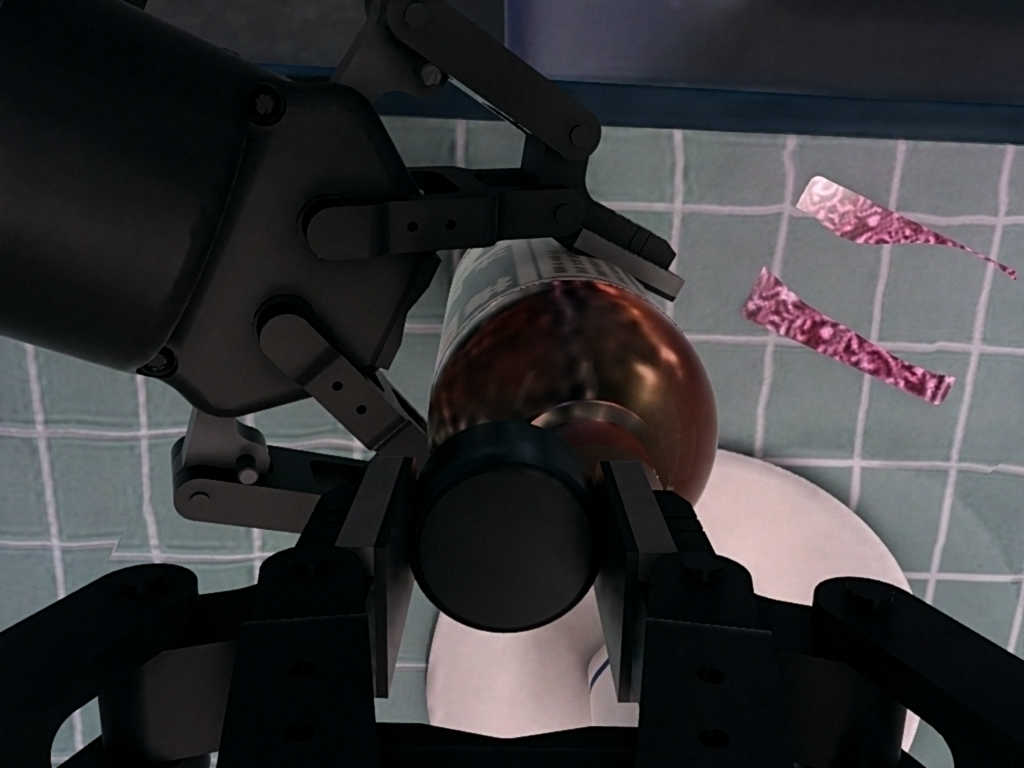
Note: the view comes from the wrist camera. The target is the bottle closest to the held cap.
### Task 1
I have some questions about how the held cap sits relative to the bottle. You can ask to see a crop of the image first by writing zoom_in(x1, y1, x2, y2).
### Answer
zoom_in(250, 198, 820, 768)
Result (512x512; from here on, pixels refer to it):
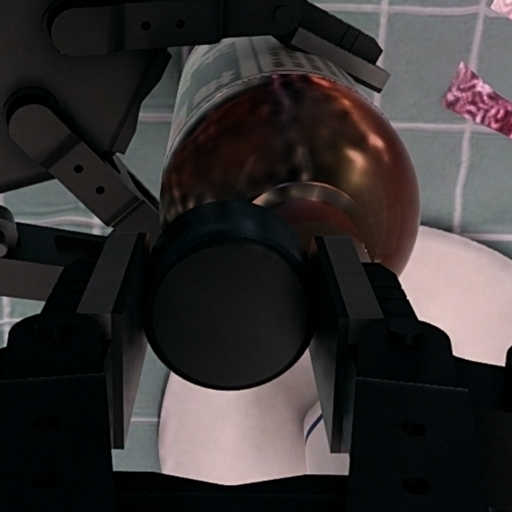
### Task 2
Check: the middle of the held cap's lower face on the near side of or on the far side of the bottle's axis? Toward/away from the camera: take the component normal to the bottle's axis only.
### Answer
Near side
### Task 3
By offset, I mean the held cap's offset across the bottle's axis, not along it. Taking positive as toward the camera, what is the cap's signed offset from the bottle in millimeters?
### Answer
+5.7 mm
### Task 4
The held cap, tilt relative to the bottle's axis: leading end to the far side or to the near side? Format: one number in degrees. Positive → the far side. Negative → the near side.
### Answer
-1
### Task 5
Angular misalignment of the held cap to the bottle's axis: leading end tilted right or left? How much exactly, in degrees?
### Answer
1 degree right
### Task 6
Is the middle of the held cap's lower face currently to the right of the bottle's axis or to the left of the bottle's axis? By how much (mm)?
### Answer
14.8 mm left
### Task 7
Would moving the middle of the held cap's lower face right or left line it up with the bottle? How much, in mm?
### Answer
14.8 mm right
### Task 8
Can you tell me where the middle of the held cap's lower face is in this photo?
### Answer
(229, 276)
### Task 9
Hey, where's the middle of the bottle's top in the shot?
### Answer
(309, 282)
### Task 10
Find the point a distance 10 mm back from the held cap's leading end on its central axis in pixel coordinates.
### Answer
(229, 300)
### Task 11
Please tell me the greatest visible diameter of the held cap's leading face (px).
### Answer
164
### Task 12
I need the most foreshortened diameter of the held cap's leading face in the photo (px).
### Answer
150
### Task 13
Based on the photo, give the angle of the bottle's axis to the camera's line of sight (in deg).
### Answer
25
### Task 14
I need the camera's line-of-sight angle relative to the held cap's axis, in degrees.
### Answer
25
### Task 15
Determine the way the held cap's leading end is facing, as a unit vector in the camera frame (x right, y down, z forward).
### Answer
[-0.01, -0.30, 0.96]
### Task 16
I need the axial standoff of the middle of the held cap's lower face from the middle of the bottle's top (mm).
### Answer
4.0
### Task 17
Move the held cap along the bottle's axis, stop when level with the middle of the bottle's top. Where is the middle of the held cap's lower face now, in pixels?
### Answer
(228, 267)
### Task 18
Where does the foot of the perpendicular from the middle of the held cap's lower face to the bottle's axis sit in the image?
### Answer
(311, 291)
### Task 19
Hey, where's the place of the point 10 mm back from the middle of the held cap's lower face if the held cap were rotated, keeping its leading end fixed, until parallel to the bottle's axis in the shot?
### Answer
(230, 299)
